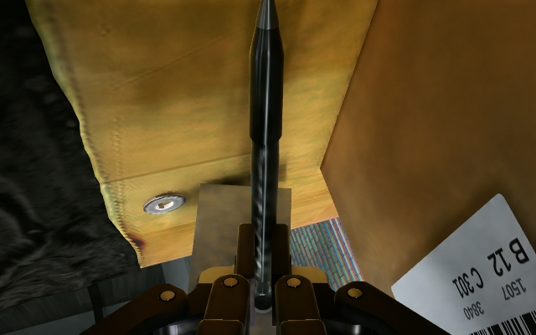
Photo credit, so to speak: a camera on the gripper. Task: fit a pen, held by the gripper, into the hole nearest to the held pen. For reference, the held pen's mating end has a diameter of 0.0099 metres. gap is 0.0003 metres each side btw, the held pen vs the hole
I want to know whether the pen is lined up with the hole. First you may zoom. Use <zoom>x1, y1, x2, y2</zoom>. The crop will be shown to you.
<zoom>210, 235, 310, 335</zoom>
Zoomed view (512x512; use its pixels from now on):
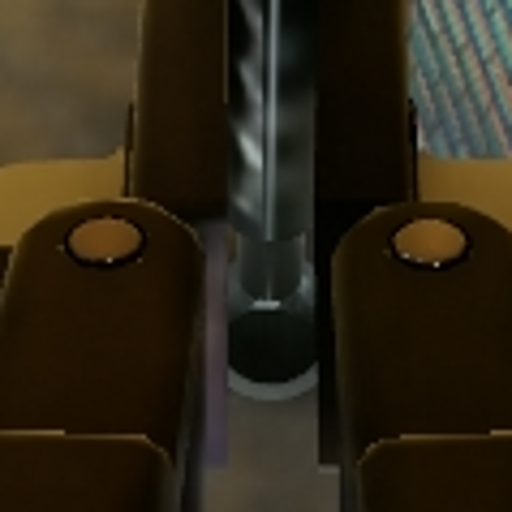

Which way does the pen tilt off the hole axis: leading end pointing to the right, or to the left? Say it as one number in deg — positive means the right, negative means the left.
0

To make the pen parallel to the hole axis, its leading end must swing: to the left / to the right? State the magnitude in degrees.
0°

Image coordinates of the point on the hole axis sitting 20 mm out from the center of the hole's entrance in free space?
(274, 281)

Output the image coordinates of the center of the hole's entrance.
(270, 324)

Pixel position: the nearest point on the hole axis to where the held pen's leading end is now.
(271, 319)

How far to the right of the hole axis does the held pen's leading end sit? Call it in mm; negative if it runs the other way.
0

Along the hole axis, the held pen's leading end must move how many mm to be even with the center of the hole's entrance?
Unclear from nearly end-on: about 0 to 13 mm. A side view would help.

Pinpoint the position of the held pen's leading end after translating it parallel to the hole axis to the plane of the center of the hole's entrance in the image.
(269, 278)

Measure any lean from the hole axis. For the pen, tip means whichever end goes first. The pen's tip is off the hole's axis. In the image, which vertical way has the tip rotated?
Down

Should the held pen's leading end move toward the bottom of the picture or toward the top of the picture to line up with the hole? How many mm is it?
Down, 4 mm

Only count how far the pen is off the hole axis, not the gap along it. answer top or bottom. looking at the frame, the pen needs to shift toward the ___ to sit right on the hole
bottom

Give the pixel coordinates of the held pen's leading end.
(270, 273)

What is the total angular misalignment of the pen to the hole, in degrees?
20°
